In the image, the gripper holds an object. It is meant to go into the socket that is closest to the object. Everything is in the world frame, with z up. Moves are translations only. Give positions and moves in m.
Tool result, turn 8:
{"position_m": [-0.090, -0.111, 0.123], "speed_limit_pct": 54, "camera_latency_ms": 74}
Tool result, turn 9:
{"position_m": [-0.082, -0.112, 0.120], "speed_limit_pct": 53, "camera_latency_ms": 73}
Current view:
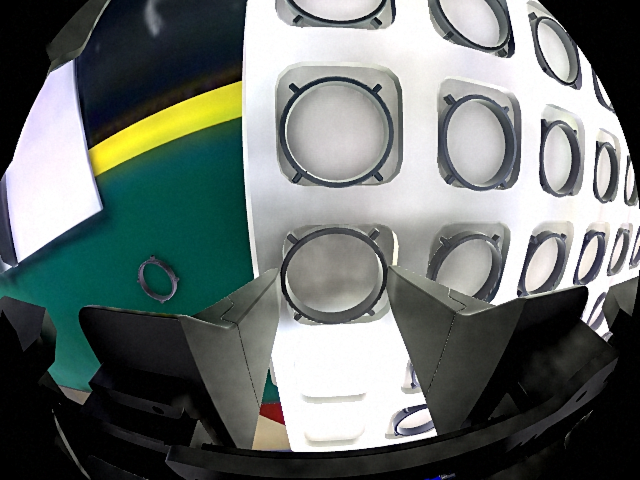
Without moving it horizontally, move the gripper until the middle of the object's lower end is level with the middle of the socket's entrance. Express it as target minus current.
[0.000, 0.000, -0.002]
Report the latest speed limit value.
53%
